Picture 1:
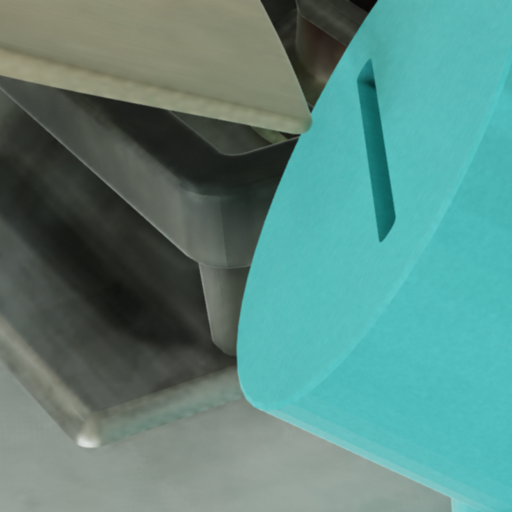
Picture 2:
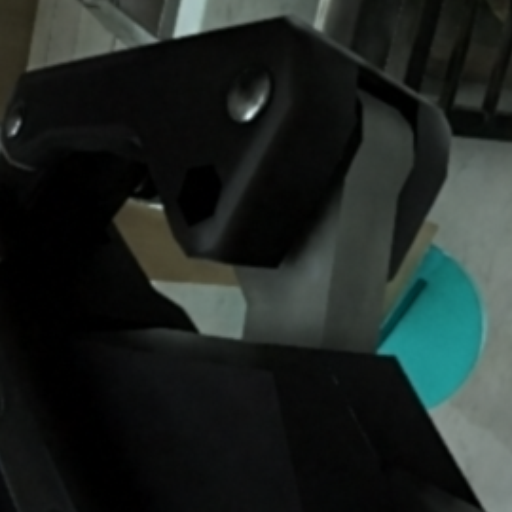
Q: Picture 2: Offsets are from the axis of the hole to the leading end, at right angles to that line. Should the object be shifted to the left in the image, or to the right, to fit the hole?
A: It should be shifted to the left.
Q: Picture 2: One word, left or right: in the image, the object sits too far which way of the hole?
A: right
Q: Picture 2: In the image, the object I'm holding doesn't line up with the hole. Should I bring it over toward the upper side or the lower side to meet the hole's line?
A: lower
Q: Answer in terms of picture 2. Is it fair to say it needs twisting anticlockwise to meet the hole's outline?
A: No
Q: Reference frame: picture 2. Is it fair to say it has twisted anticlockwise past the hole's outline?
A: Yes
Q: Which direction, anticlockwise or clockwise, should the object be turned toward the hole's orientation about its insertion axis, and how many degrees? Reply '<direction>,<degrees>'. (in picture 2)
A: clockwise,4
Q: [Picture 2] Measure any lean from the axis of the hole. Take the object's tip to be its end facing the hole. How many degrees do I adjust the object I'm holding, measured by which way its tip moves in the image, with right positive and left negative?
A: -15°
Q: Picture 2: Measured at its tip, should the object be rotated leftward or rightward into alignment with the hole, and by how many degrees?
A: Leftward, 15°
